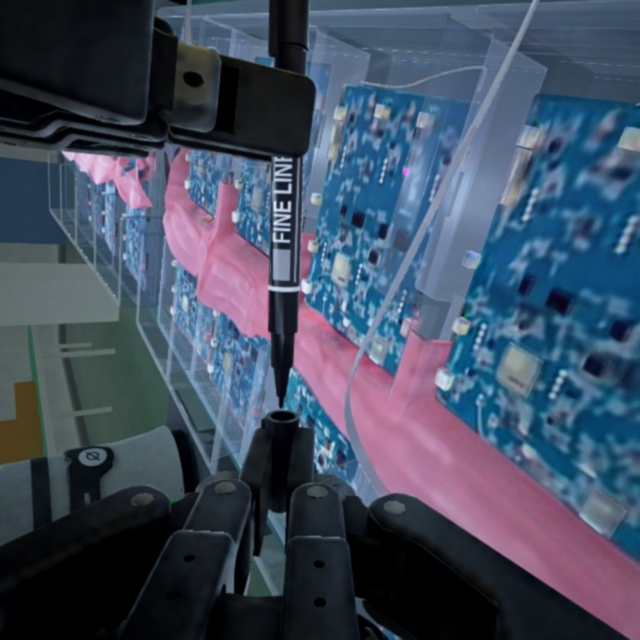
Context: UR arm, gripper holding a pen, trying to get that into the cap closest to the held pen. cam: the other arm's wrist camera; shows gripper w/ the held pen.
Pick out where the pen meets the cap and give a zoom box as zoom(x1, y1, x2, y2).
zoom(210, 310, 350, 450)
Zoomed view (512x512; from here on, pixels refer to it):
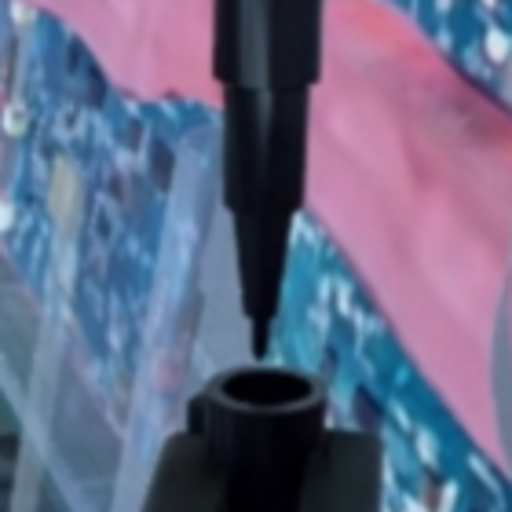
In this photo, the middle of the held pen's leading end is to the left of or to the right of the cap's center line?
left
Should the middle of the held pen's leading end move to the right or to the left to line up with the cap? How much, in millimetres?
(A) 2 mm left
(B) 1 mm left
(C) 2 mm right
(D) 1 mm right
D
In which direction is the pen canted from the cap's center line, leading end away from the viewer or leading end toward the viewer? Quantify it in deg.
0 degrees
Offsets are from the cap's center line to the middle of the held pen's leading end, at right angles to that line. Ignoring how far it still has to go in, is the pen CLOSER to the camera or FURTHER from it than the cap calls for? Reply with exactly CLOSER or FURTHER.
FURTHER
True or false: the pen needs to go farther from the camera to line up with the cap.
False
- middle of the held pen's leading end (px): [259, 360]
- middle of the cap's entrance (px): [267, 388]
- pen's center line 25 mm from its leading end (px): [266, 93]
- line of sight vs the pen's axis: 67 degrees
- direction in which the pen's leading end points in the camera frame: [-0.04, 0.98, 0.21]
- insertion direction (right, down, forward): [-0.04, 0.98, 0.21]
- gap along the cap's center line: 1 mm
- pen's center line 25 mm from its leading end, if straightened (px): [266, 93]
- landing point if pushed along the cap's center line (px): [259, 368]
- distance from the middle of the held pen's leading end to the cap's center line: 5 mm
